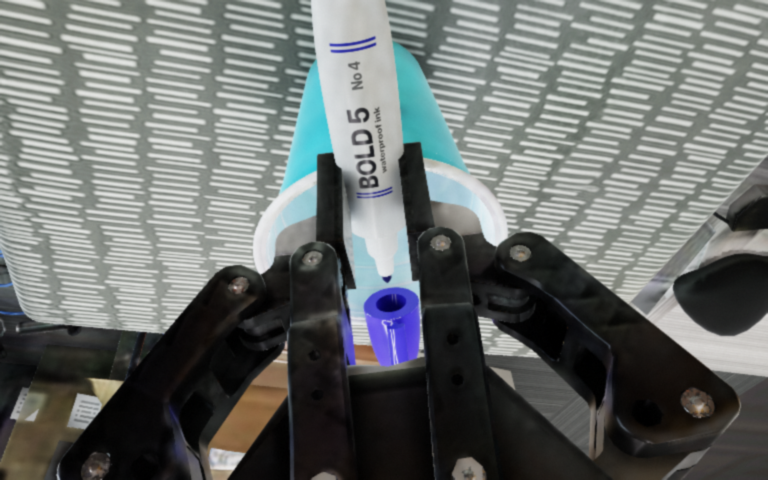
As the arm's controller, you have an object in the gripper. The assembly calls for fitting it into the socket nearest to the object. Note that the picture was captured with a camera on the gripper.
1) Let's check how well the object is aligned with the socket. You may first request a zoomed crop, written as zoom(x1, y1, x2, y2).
zoom(350, 230, 460, 340)
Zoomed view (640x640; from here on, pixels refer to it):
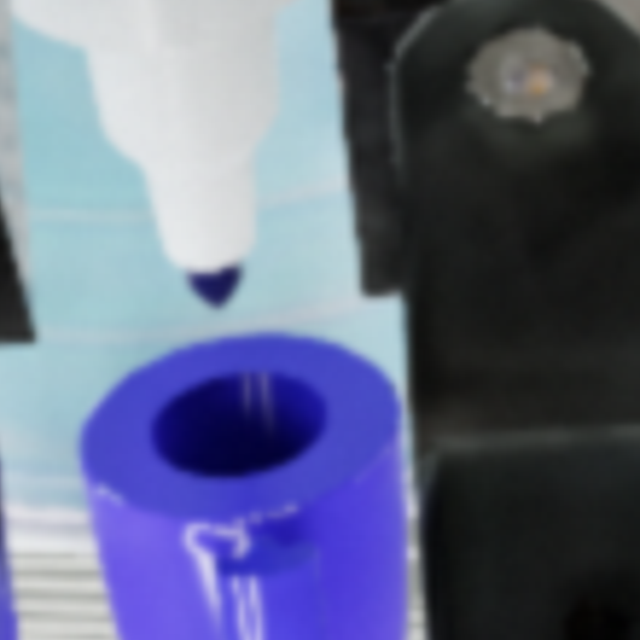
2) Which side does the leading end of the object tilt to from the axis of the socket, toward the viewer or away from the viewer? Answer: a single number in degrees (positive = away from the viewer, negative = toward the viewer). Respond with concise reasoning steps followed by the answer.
If it were straight, the object would be seen about 40° from end-on
It's seen about 33° from end-on
Its back end leans 40 - 33 = 7° toward the viewer, so its leading end points away from the viewer
Answer: 7
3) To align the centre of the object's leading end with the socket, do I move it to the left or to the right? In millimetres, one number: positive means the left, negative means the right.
-0.3
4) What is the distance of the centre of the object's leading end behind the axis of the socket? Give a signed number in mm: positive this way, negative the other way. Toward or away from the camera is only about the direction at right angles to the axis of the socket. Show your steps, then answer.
Leading end at x=219, y=305, socket at x=238, y=426
Gap along the axis ≈ 10.2 mm
Pushed straight in, it lands at x=231, y=398
Its miss has a component of 28.7 px away from the viewer
Scale that way ≈ 11.44 px/mm
Offset = 28.7 / 11.44 = 2.5 mm
Answer: 2.5
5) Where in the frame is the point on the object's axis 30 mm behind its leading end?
x=179, y=36
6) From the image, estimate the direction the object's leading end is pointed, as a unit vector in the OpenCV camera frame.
[0.09, 0.60, 0.80]
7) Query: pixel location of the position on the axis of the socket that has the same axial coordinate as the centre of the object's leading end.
x=226, y=333
